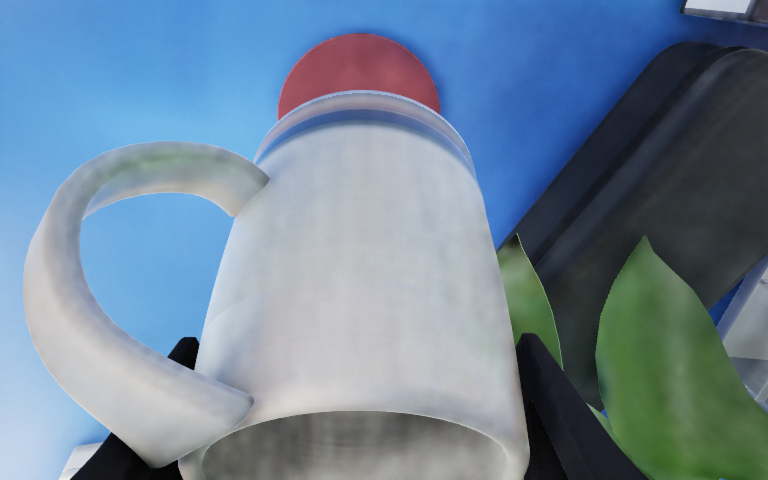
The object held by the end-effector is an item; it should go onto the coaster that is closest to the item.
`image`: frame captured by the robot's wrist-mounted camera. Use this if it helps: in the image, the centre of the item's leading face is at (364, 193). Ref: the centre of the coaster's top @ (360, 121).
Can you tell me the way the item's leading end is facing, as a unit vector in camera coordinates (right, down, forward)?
[-0.03, -0.67, 0.74]
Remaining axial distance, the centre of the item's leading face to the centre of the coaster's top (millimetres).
100.9 mm
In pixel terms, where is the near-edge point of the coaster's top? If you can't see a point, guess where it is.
(337, 35)
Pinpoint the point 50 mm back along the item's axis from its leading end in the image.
(363, 298)
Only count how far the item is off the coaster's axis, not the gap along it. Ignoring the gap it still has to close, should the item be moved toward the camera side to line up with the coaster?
No
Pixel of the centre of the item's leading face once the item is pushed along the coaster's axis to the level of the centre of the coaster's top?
(347, 121)
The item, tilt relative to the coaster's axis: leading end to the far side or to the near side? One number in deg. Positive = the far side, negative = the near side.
-13
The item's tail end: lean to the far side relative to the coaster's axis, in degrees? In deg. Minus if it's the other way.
13
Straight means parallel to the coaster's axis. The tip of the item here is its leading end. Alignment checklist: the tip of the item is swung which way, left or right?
right
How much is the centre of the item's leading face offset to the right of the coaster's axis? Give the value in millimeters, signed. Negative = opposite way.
-6.8
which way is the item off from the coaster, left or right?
left
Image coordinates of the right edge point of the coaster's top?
(440, 99)
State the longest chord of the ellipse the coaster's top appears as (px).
164 px
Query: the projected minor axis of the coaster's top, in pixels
162 px
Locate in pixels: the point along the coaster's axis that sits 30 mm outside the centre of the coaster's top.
(365, 137)
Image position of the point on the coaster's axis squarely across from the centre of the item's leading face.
(383, 192)
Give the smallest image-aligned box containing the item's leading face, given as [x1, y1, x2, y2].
[251, 89, 474, 271]
